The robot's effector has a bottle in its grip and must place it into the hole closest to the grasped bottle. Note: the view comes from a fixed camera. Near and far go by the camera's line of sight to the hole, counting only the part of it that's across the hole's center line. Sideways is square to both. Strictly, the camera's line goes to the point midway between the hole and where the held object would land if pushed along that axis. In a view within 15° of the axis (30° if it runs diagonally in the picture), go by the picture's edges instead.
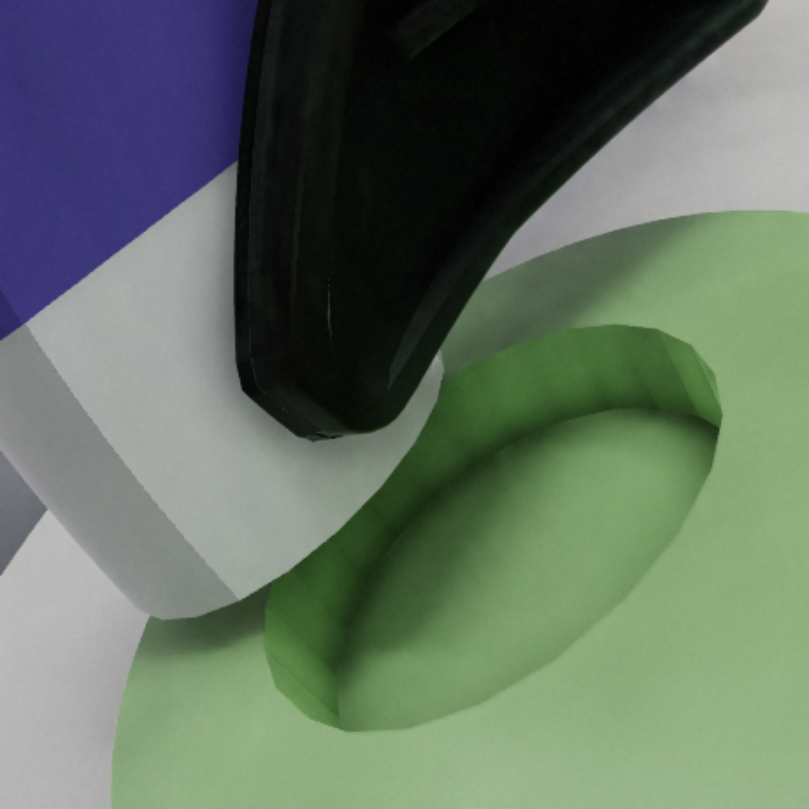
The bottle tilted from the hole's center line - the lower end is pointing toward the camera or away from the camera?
Away
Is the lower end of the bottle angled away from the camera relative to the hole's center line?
Yes
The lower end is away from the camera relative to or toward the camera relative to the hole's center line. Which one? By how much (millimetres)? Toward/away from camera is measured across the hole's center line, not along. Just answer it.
28.9 mm away
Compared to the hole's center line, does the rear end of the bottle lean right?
Yes
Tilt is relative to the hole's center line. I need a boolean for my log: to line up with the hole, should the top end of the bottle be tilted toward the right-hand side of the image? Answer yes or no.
no
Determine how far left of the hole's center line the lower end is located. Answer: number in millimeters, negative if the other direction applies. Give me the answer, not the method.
14.8
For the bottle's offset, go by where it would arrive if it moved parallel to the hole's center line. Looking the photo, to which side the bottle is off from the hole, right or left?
Left
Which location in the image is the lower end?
(271, 454)
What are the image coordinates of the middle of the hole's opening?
(469, 494)
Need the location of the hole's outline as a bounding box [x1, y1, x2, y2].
[263, 323, 722, 732]
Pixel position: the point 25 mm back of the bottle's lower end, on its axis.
(160, 285)
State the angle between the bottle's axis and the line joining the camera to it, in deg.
66
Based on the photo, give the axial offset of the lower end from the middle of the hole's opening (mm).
6.1
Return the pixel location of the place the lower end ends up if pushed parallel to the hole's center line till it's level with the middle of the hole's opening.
(299, 489)
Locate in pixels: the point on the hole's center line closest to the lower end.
(438, 450)
